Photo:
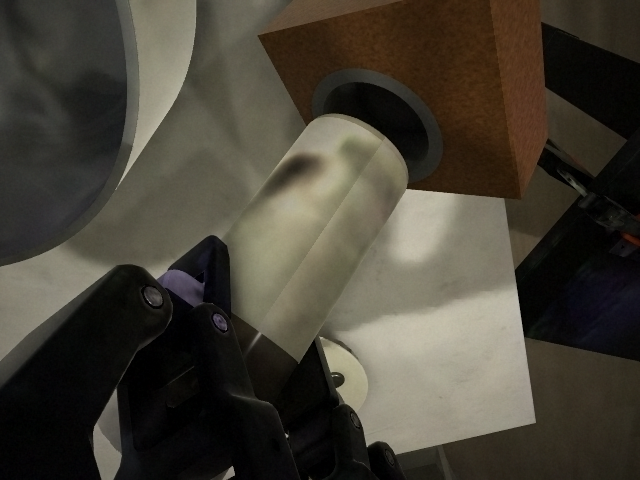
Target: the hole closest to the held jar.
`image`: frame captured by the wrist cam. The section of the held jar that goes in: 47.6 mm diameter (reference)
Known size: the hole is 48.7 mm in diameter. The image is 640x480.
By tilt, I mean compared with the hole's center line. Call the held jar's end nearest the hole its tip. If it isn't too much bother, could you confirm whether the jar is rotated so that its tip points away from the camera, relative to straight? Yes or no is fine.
No
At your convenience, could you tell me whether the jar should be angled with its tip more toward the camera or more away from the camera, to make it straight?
Away
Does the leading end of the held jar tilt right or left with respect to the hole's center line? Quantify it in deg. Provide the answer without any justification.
1° right
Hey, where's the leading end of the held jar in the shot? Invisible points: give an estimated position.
x=358, y=155
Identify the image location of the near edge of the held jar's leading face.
x=378, y=126
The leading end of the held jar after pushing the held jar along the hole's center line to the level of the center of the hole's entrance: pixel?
x=374, y=133
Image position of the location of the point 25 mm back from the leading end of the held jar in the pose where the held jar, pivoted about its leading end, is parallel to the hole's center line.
x=328, y=199
